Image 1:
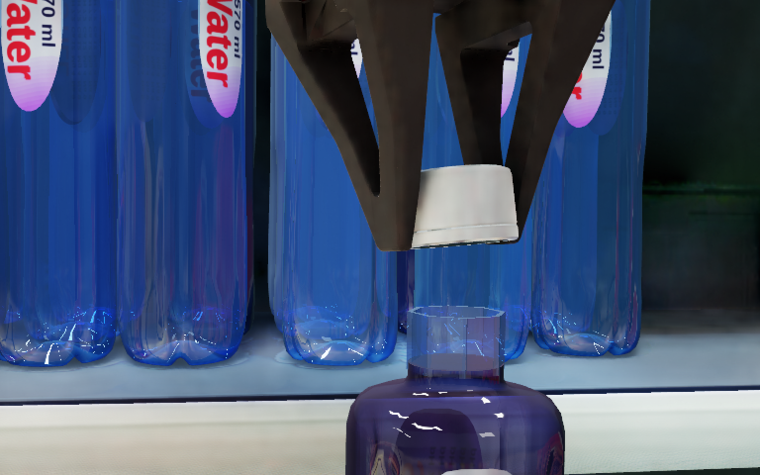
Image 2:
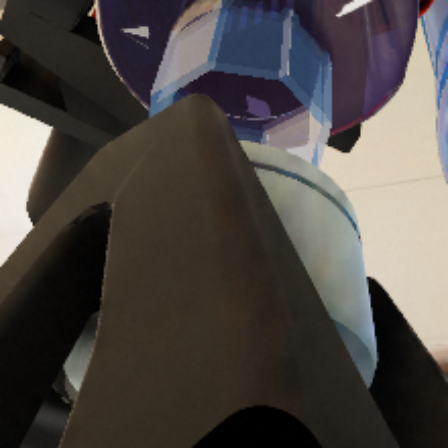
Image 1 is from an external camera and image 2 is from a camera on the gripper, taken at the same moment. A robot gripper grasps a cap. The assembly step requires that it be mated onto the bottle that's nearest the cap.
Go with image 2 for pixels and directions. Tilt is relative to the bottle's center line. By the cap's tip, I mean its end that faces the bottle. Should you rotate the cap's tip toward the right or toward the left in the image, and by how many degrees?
Toward the right, 3.6°

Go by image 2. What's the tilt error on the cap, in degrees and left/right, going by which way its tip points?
3.6° left

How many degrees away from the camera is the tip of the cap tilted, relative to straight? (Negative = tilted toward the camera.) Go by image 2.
6.9°

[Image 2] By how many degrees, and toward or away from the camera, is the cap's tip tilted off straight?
6.9 degrees, away from the camera.
